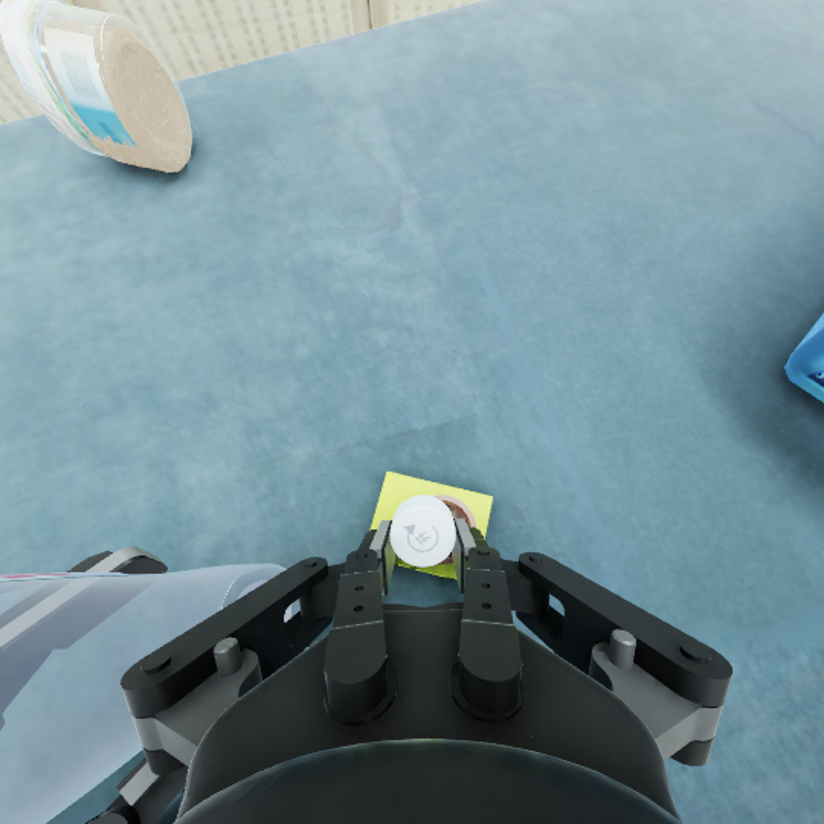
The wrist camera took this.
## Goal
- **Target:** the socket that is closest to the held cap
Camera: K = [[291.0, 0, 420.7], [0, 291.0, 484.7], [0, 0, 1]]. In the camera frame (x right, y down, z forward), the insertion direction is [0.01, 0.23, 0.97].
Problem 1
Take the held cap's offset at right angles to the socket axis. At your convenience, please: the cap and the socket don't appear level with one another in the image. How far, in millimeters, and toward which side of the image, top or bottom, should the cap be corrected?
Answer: Toward the bottom, 2 mm
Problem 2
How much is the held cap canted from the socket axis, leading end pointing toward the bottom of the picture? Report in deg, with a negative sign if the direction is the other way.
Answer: -26
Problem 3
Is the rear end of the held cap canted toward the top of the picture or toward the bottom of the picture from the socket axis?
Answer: Down
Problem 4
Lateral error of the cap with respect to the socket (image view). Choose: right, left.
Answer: Left
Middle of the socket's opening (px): (442, 528)
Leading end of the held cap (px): (422, 523)
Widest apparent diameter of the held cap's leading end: 60 px
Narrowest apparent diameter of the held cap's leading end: 56 px
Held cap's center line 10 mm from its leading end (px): (422, 530)
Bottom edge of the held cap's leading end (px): (423, 551)
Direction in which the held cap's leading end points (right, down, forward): [0.01, -0.22, 0.97]
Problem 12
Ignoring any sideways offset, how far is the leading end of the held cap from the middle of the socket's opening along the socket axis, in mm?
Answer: Unclear from nearly end-on: roughly 7 to 25 mm. A side view would settle it.
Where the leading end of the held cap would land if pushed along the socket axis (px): (422, 525)
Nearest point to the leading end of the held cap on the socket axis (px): (443, 526)
